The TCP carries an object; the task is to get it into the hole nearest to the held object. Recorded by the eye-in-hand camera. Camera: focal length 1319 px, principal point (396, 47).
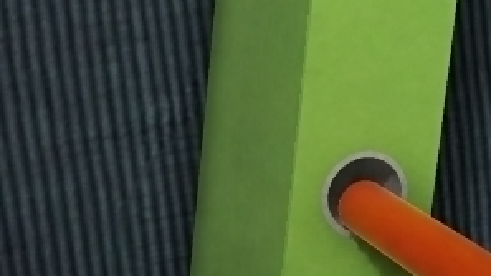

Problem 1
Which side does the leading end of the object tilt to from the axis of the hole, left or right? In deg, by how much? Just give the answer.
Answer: 4° left
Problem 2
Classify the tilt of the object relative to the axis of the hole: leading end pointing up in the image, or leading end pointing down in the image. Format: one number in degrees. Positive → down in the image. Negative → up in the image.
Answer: +1
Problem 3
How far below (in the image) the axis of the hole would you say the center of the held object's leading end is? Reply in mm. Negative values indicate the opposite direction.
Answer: +1
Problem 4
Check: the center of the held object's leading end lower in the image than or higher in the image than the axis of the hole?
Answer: lower
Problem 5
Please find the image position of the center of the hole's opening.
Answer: (365, 195)
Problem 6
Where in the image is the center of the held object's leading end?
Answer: (361, 205)
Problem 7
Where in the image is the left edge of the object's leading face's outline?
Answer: (337, 209)
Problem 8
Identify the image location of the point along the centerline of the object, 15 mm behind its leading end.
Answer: (402, 232)
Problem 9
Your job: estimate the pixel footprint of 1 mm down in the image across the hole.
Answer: 6.0
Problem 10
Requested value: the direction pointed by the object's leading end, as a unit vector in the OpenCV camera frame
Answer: [-0.43, -0.16, 0.89]
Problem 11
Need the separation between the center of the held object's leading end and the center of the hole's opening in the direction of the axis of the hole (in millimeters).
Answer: 1
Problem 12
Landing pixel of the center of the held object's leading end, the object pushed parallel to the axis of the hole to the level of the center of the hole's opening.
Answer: (359, 203)
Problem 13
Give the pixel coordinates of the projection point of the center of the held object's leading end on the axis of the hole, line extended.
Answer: (367, 197)
